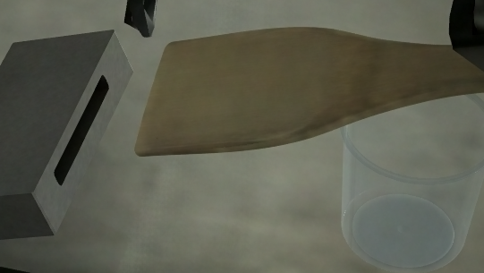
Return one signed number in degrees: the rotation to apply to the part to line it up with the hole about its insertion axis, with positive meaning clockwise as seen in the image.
11
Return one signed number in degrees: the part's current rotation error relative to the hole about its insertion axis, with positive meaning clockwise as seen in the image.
-11
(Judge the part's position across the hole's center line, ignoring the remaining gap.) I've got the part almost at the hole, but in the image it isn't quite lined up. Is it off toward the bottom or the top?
top
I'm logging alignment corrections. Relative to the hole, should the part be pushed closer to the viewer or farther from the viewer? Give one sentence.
It should be pushed farther from the viewer.
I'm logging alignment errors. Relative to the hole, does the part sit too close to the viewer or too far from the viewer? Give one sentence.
It sits too close to the viewer.
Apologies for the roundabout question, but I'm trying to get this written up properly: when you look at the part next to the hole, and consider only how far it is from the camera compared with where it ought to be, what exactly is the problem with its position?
It's too close to the camera
